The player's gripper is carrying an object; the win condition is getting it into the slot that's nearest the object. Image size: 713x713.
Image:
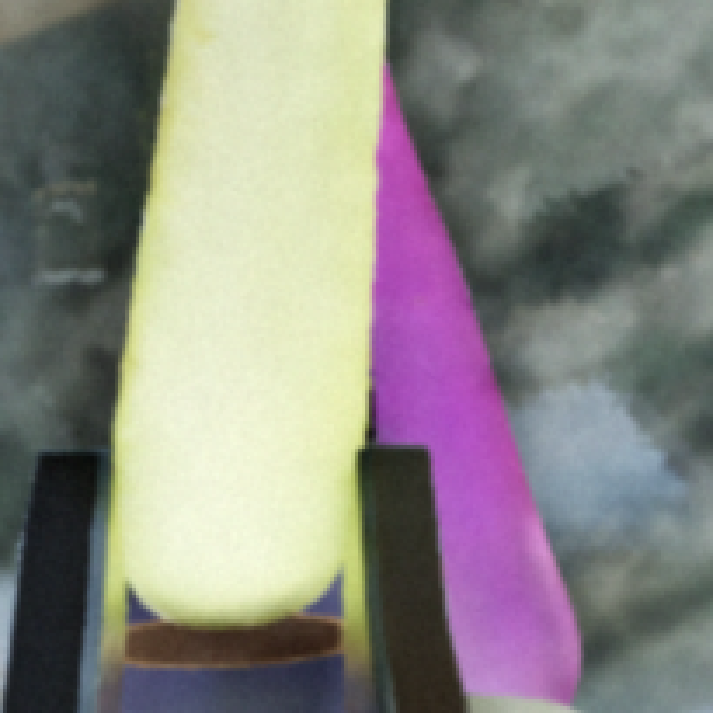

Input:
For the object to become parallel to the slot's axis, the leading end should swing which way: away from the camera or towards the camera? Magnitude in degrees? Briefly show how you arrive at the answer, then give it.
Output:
Leading end at (229, 623)
50 mm back along its center line: (249, 244)
If it were straight, that would be at (260, 276)
The difference has a component of 31.4 px away from the camera
At about 9.44 px/mm, that's 31.4 / 9.44 = 3.3 mm
Its back end leans asin(3.3 / 50) = 4° that way, so its leading end points towards the camera
=> Away, 4°

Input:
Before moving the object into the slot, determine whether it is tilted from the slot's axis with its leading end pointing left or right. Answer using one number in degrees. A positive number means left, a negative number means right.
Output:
-1

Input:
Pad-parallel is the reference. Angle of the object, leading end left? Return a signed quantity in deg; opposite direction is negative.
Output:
1

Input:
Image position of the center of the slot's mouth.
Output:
(230, 640)

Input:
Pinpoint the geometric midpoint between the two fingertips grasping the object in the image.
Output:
(233, 514)

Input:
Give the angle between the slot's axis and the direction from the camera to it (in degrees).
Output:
31°

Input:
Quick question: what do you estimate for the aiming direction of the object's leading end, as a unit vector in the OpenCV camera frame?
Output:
[-0.02, 0.61, 0.79]

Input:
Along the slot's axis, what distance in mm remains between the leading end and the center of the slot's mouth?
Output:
3.4 mm

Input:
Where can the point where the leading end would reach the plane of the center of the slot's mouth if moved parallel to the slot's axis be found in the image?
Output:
(228, 640)
